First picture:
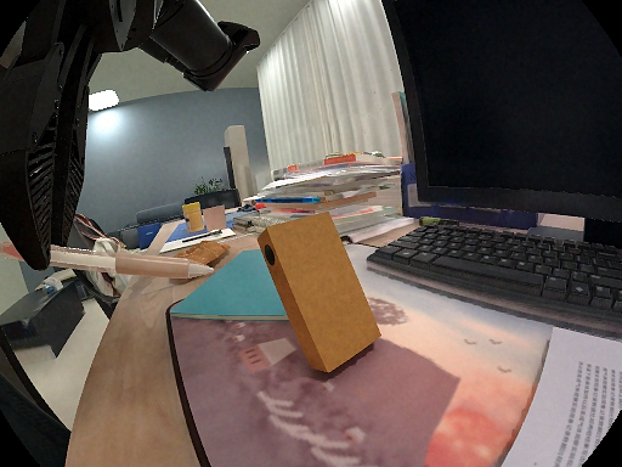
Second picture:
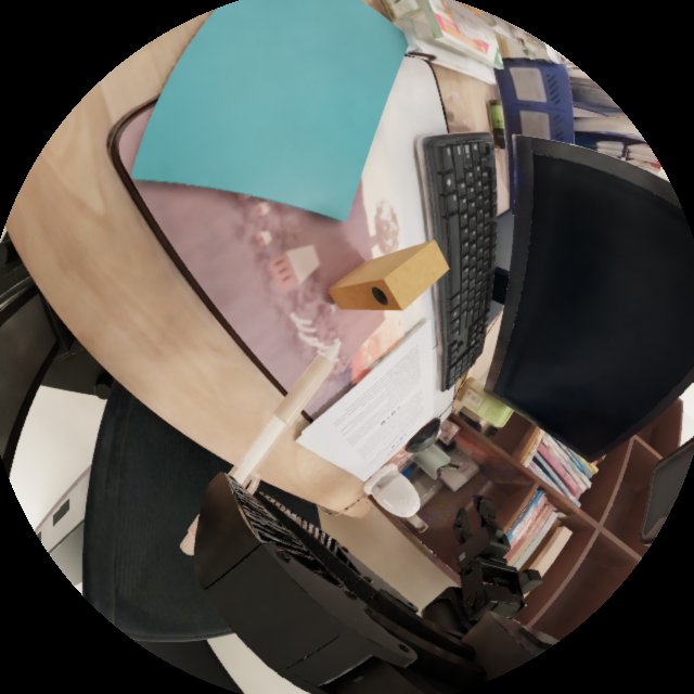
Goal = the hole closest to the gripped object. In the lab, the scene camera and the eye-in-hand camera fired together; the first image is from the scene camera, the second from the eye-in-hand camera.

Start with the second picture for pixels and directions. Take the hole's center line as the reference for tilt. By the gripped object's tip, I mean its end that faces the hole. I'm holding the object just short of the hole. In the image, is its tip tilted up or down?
Up
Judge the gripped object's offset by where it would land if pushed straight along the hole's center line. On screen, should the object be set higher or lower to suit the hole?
higher
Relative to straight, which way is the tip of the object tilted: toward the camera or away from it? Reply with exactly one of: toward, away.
away
